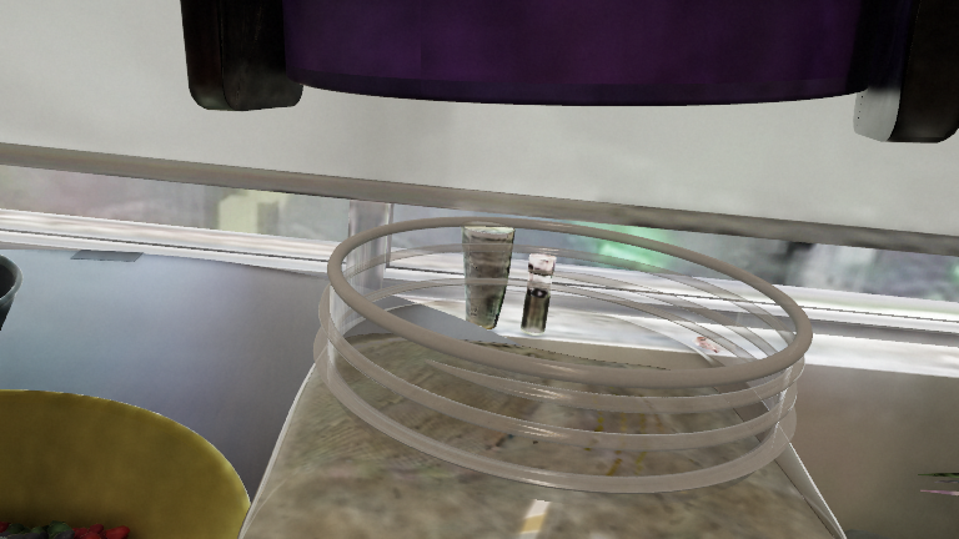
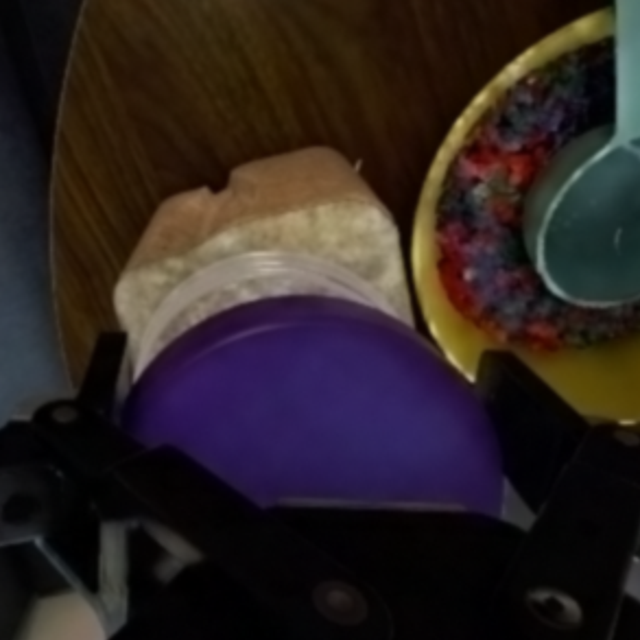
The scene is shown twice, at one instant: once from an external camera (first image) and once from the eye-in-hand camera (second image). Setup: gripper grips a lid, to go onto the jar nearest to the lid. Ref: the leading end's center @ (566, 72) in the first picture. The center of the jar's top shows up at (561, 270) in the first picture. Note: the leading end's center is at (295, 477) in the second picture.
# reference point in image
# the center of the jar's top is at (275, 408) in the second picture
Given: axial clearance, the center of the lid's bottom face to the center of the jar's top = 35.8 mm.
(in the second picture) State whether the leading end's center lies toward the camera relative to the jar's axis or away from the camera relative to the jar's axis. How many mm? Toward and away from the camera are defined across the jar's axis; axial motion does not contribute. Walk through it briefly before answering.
The second picture: leading end at (295, 477), jar at (275, 408)
The first picture: leading end at (566, 72), jar at (561, 270)
Let g be the gap along the axis, d the offset away from the second picture's camera, and s the offset to the right in the second picture
s ≈ 3.8 mm
In the second picture it looks 17.2 mm out along the axis: 0.51 g + 0.86 d - 0.02 s = 17.2
In the first picture it looks 34.1 mm out along the axis: 0.96 g + 0.27 d - 0.01 s = 34.1
Solving: g = 35.9 mm, d = -1.2 mm
Final answer: toward, 1.2 mm

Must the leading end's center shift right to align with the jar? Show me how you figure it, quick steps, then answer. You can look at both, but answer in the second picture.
Leading end at (295, 477), jar at (275, 408)
Gap along the axis ≈ 35.8 mm
Pushed straight on, it lands at (287, 404)
Its miss has a component of 12.5 px right
Scale that way ≈ 3.32 px/mm
Offset = 12.5 / 3.32 = 3.8 mm
Final answer: no

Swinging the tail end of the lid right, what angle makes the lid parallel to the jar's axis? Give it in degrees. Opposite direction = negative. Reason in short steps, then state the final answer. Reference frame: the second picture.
Leading end at (295, 477)
10 mm back along its center line: (301, 500)
If it were straight, that would be at (298, 503)
The difference has a component of 3.8 px right
At about 4.25 px/mm, that's 3.8 / 4.25 = 0.9 mm
Its tail end leans asin(0.9 / 10) = 5° that way, so its leading end points left
Final answer: -5

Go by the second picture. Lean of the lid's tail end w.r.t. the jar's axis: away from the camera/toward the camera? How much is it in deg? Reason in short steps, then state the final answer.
Leading end at (295, 477)
10 mm back along its center line: (301, 500)
If it were straight, that would be at (298, 503)
The difference has a component of 2.5 px toward the camera
At about 3.47 px/mm, that's 2.5 / 3.47 = 0.7 mm
Its tail end leans asin(0.7 / 10) = 4° that way, so its leading end points away from the camera
Final answer: toward, 4°

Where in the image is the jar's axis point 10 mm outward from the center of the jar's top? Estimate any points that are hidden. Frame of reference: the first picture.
(568, 219)

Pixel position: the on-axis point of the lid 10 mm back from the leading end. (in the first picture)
(569, 10)

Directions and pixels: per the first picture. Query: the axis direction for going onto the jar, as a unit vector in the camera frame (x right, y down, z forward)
[-0.10, 0.95, 0.28]

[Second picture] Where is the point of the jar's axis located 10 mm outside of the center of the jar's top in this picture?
(276, 426)

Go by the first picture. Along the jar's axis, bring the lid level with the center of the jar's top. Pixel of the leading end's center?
(540, 269)
